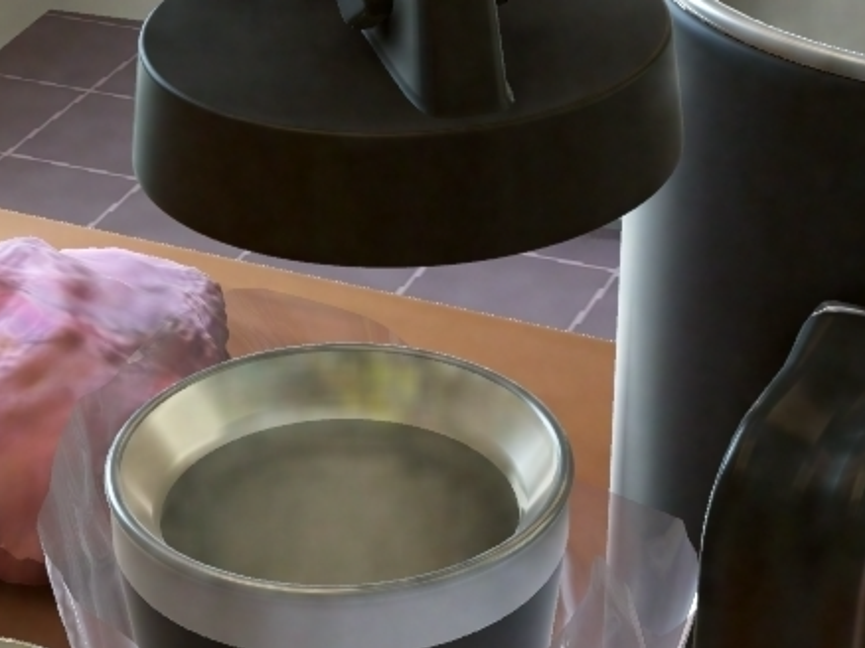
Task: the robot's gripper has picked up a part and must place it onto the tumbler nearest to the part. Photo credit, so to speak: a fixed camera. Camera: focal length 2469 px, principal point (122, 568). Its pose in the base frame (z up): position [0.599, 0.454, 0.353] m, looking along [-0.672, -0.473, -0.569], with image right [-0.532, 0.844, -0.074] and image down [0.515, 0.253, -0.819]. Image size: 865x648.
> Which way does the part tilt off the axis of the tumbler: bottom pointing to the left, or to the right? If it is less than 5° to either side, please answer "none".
none

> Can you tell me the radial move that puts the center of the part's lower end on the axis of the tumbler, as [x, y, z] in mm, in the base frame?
[4.6, -9.3, 0.0]

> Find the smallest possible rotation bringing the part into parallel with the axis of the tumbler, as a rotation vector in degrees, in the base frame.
[0, 0, 0]

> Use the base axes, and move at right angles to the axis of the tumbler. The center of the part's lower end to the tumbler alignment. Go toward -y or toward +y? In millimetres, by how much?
-y, 9.3 mm

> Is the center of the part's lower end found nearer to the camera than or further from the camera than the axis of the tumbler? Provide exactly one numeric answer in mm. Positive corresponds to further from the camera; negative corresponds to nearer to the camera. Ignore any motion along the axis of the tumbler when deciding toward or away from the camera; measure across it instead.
-0.4

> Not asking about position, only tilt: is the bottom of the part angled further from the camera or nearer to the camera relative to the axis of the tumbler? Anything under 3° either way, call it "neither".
neither
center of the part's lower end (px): (404, 141)
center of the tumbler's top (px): (336, 456)
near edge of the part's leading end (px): (410, 270)
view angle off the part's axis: 65°
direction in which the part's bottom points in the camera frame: [0.08, 0.82, 0.56]
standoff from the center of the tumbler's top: 50.8 mm
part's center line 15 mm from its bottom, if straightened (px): (403, 38)
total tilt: 0°
